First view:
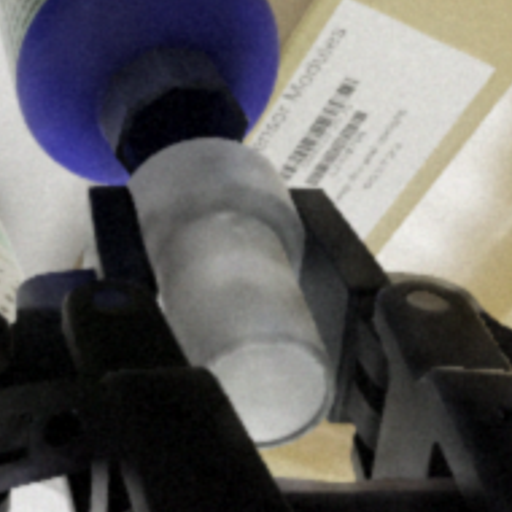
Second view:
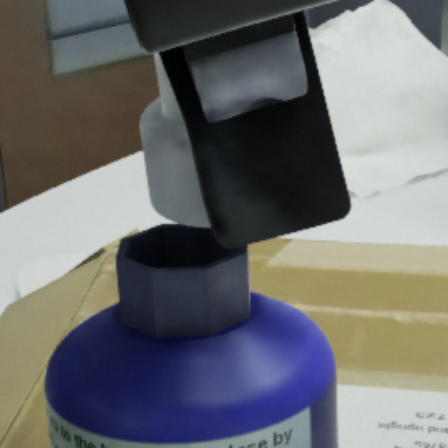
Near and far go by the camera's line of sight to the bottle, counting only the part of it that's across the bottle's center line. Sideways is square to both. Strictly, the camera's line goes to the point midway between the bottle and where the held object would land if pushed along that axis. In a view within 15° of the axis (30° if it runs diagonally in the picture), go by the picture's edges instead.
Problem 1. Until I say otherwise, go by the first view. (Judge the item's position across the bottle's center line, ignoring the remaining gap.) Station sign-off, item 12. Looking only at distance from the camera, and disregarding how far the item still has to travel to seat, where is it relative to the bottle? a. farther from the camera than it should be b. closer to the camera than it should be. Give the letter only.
a
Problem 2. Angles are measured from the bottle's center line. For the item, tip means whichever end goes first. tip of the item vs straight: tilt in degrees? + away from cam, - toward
+9°
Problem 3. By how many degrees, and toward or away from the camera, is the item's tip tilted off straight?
9 degrees, away from the camera.
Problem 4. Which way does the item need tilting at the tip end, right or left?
Left
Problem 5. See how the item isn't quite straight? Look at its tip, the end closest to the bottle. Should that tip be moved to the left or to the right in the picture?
Left
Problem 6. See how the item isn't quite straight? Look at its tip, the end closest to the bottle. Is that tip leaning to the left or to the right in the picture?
Right
